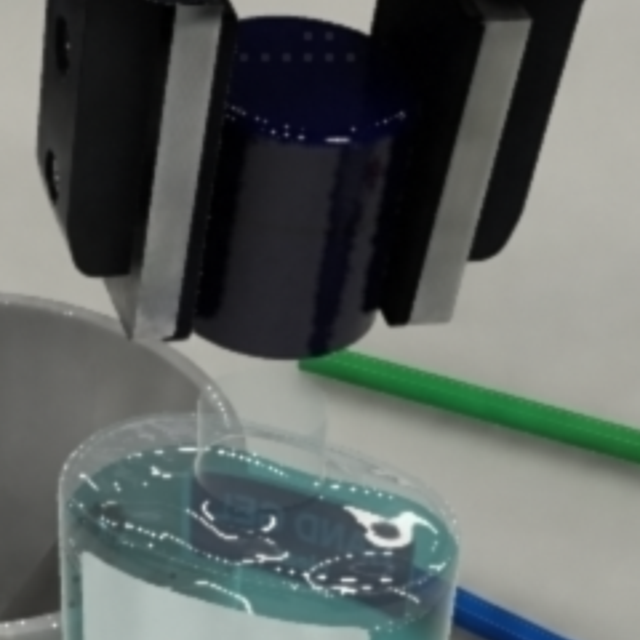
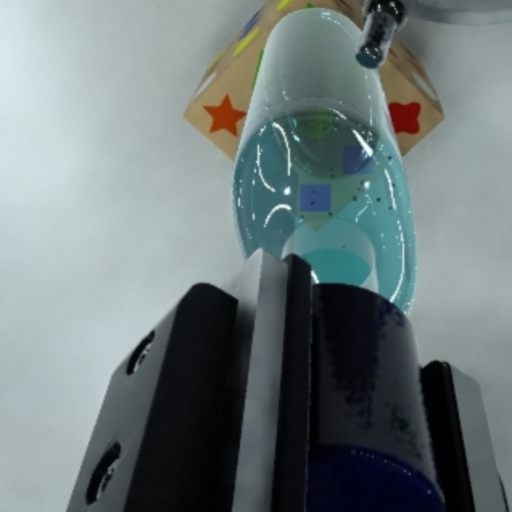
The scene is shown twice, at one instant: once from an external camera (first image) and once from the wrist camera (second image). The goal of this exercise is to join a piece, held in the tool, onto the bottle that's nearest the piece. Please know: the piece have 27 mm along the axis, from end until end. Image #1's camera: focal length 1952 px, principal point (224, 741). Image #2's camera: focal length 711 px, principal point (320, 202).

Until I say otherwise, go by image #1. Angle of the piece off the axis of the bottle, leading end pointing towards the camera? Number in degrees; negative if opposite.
-3
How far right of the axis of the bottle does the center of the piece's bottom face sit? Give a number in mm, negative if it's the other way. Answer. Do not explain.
0.2
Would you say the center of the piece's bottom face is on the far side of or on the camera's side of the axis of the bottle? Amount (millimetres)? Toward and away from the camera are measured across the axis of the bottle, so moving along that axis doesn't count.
Camera's side, 0.2 mm
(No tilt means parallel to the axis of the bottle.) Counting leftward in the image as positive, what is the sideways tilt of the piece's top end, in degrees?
-5°
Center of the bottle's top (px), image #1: (258, 471)
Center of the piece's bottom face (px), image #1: (269, 295)
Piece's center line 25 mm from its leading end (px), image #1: (302, 85)
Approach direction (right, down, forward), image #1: [-0.03, 0.72, 0.69]
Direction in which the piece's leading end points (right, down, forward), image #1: [-0.11, 0.67, 0.73]
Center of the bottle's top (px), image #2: (327, 258)
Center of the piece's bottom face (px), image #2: (328, 350)
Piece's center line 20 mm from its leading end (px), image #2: (330, 476)
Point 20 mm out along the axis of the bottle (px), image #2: (328, 331)
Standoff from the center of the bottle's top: 23.7 mm
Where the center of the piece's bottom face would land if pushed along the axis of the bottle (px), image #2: (327, 260)
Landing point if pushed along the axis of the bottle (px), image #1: (260, 472)
